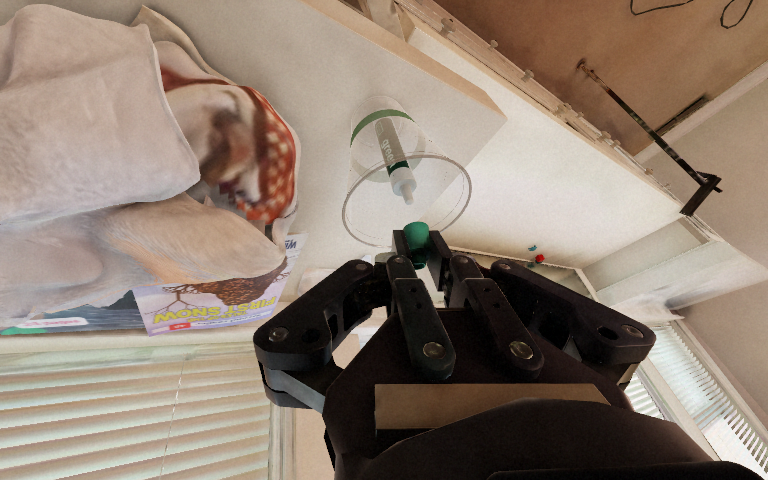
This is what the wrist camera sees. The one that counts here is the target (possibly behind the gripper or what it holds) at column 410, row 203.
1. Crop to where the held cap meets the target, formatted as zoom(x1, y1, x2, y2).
zoom(370, 170, 470, 270)
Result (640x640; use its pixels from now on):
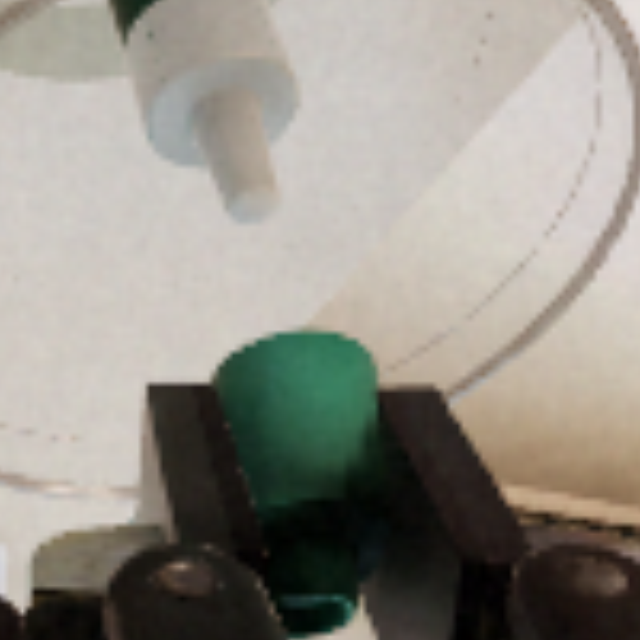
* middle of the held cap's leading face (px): [291, 375]
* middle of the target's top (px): [257, 215]
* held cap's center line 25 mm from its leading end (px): [303, 593]
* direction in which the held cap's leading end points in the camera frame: [0.02, -0.85, 0.53]
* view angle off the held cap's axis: 55°
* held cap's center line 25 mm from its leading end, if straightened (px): [362, 582]
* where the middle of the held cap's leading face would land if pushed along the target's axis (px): [244, 239]
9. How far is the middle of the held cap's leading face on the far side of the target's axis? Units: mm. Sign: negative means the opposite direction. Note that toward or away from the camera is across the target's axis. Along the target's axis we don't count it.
3.0
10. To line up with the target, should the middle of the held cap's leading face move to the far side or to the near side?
near side
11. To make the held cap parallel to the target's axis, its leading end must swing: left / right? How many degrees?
left, 13°
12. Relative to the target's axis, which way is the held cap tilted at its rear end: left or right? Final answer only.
left
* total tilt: 13°
